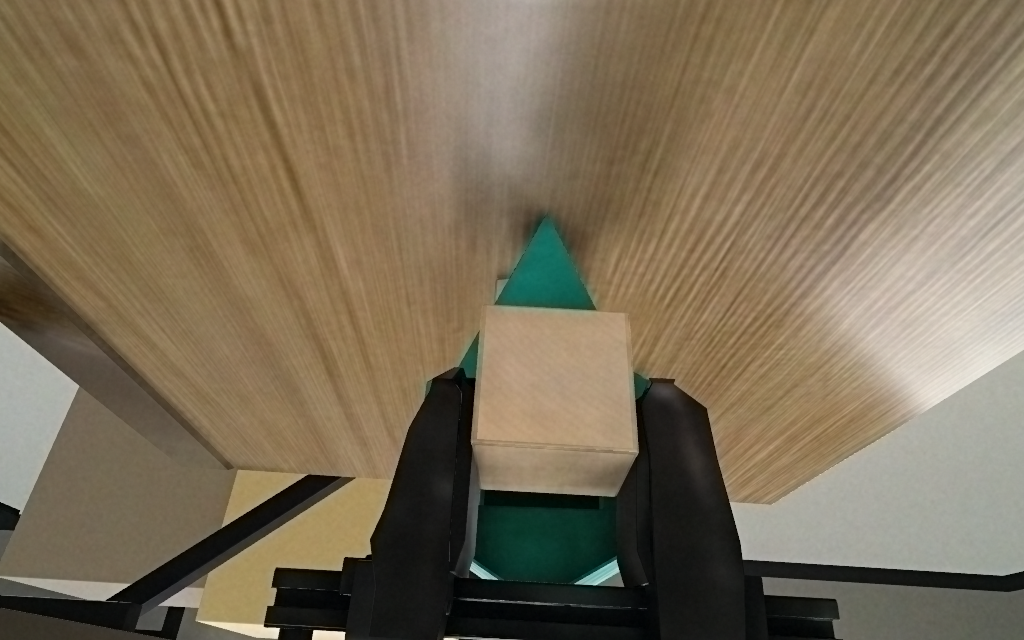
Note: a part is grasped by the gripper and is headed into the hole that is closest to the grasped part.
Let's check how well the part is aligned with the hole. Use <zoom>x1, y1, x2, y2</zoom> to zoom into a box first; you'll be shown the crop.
<zoom>390, 320, 680, 610</zoom>
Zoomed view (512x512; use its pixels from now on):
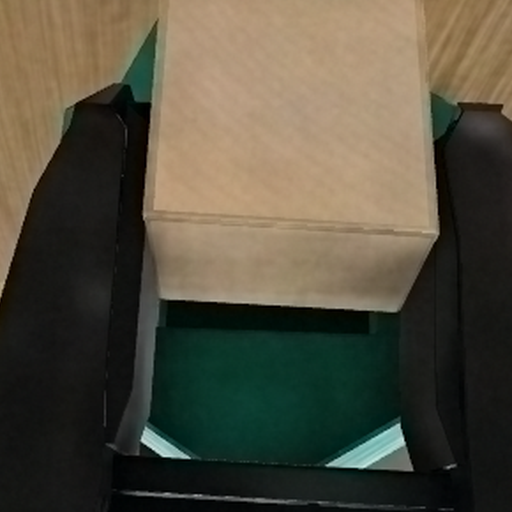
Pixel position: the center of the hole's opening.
[265, 226]
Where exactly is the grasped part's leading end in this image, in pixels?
[280, 195]
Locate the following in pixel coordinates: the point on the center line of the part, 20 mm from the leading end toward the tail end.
[290, 131]
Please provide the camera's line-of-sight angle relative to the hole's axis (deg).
20 degrees
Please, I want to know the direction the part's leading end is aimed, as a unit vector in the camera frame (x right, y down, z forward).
[-0.01, 0.52, 0.85]
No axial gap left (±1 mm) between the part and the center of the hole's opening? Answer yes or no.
no
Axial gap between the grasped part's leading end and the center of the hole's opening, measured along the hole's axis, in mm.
19 mm
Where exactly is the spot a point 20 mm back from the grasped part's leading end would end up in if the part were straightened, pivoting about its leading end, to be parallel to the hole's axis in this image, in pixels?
[278, 131]
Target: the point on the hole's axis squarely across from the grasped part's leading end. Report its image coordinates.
[261, 176]
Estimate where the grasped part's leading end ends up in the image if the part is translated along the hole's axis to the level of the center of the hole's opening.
[282, 243]
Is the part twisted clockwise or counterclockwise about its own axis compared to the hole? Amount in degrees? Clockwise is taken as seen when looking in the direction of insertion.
0 degrees
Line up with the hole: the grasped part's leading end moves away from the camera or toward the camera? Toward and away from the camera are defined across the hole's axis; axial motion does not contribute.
away
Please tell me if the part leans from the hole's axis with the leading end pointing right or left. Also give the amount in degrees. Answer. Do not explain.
left, 4 degrees
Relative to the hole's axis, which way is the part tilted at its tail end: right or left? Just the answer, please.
right
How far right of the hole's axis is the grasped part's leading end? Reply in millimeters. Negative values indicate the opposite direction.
2
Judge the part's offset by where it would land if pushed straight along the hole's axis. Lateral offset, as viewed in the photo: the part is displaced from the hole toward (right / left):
Right
